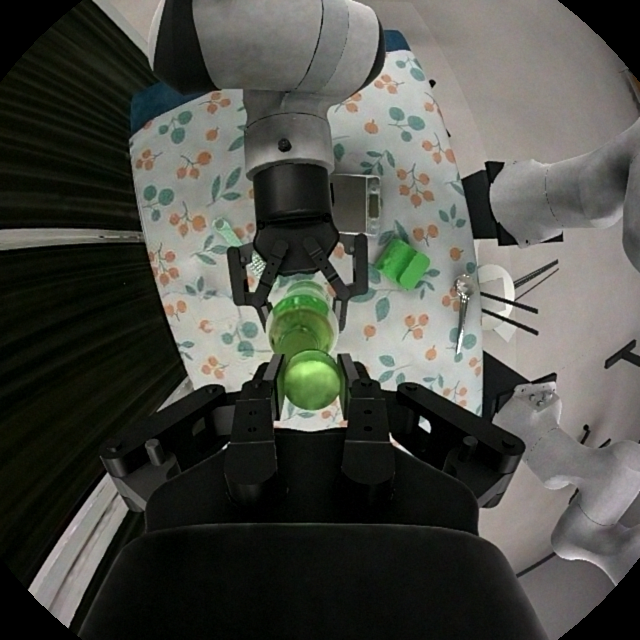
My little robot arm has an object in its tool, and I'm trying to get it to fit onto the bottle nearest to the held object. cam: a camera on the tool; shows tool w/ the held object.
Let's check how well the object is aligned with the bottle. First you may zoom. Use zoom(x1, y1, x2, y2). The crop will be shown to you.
zoom(270, 310, 390, 430)
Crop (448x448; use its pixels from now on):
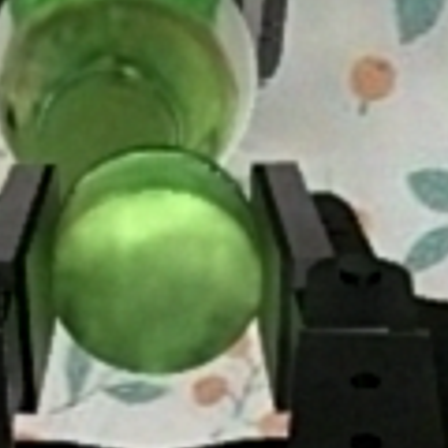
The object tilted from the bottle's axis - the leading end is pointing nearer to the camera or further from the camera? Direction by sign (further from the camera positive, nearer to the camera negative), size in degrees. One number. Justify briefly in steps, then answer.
If it were straight, the object would be seen about 25° from end-on
It's seen about 25° from end-on
Its rear end leans 25 - 25 = 0°
So: 0
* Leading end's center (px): (155, 237)
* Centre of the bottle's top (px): (105, 169)
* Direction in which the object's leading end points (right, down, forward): [-0.03, -0.24, 0.97]
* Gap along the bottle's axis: 27.6 mm
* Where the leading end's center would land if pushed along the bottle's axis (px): (158, 171)
